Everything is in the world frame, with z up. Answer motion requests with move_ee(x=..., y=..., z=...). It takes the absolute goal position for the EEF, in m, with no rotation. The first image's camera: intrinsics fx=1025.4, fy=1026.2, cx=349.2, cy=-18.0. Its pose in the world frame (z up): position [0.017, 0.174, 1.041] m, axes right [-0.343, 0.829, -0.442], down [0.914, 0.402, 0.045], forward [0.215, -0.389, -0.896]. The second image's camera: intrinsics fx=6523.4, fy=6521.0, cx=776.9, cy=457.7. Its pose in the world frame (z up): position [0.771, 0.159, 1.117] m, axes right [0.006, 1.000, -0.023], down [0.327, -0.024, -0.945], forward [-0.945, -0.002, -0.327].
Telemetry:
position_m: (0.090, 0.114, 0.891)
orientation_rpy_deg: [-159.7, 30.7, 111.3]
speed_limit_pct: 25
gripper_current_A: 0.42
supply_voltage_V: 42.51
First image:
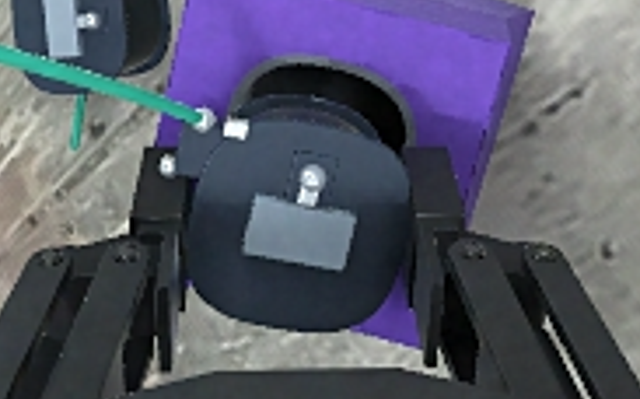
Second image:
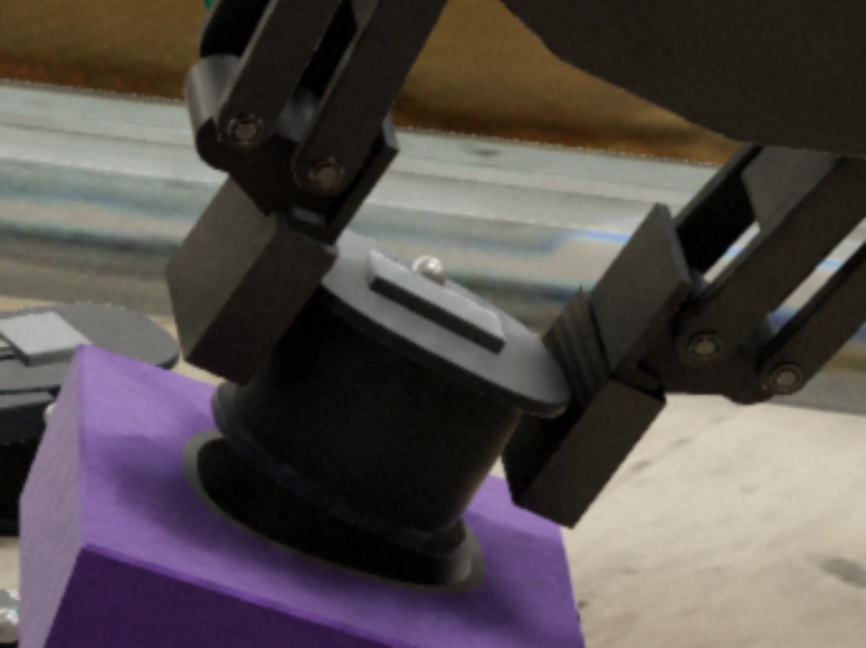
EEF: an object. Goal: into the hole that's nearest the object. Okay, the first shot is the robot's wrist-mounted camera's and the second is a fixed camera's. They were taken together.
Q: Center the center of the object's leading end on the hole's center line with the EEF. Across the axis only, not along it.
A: move_ee(x=0.086, y=0.116, z=0.890)

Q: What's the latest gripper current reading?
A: 0.42 A
